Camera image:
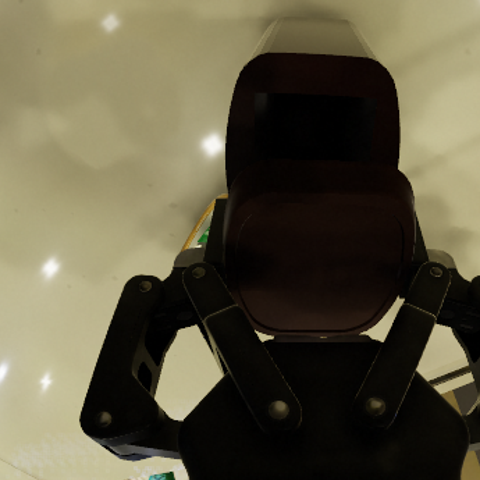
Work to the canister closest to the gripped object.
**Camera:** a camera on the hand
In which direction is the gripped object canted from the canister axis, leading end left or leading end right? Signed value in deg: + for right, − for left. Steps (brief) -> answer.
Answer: Leading end at [316, 255]
10 mm back along its center line: [317, 277]
If it were straight, that would be at [316, 273]
The difference has a component of 0.4 px right
At about 2.67 px/mm, that's 0.4 / 2.67 = 0.1 mm
Its tail end leans asin(0.1 / 10) = 1° that way, so its leading end points left
Answer: -1
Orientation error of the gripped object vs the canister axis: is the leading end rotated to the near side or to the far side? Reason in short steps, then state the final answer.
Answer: If it were straight, the gripped object would be seen about 40° from end-on
It's seen about 53° from end-on
Its tail end leans 53 - 40 = 13° to the far side, so its leading end points to the near side
Answer: Near side
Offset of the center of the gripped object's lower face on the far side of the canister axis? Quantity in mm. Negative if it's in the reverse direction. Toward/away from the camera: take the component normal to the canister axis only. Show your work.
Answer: Leading end at [316, 255], canister at [311, 174]
Gap along the axis ≈ 13.1 mm
Pushed straight on, it lands at [315, 235]
Its miss has a component of 61.2 px to the far side
Scale that way ≈ 2.12 px/mm
Offset = 61.2 / 2.12 = 28.9 mm
Answer: +28.9
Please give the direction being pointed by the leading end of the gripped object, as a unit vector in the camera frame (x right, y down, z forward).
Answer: [-0.03, -0.81, 0.59]
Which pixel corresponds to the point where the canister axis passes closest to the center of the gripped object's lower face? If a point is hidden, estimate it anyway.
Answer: [311, 192]
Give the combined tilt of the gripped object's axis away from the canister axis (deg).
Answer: 14°
